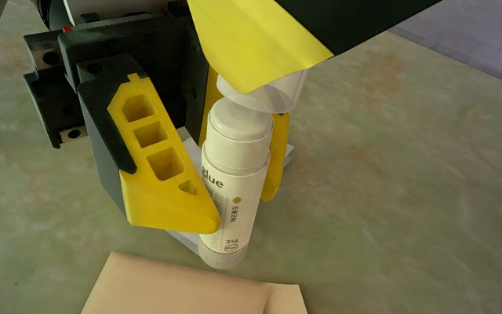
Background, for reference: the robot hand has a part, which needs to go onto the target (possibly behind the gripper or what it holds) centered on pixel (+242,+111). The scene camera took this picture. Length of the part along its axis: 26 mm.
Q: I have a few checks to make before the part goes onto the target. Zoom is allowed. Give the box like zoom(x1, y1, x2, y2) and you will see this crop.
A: zoom(180, 30, 340, 190)
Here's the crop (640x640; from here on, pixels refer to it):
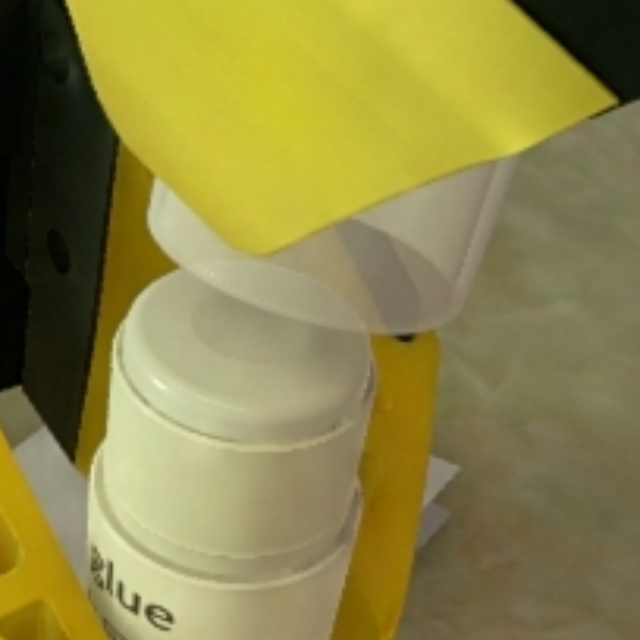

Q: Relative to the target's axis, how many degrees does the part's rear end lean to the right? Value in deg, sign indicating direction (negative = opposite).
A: 6

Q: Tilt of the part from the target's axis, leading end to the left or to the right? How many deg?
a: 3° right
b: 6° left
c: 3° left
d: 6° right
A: b

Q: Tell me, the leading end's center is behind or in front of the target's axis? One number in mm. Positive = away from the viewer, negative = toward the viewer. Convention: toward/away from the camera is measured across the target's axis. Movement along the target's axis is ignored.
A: -0.5

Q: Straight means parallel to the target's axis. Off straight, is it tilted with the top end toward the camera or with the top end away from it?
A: Top away
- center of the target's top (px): (251, 324)
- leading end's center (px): (307, 257)
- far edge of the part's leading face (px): (309, 201)

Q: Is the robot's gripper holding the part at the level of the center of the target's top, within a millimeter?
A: no
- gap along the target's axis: 7.9 mm
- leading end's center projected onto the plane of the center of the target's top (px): (294, 335)
